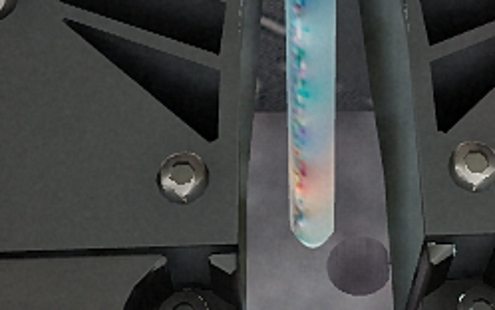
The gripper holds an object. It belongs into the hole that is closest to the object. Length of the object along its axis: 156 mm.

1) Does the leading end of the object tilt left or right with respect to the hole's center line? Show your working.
Leading end at [313, 236]
50 mm back along its center line: [311, 48]
If it were straight, that would be at [289, 34]
The difference has a component of 21.3 px right
At about 7.43 px/mm, that's 21.3 / 7.43 = 2.9 mm
Its tail end leans asin(2.9 / 50) = 3° that way, so its leading end points left
=> Left
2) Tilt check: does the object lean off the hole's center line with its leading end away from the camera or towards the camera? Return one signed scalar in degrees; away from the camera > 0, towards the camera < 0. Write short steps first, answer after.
If it were straight, the object would be seen about 32° from end-on
It's seen about 29° from end-on
Its tail end leans 32 - 29 = 3° towards the camera, so its leading end points away from the camera
=> 3
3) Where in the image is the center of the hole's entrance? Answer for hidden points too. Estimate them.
[359, 265]
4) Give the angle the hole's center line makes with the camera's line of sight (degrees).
30
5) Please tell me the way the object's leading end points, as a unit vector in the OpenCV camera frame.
[-0.02, 0.72, 0.69]
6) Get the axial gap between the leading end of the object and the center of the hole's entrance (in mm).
9.8
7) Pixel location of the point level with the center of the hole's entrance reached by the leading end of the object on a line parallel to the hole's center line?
[317, 268]
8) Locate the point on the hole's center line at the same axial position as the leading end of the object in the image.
[357, 233]
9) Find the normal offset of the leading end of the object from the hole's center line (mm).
7.1
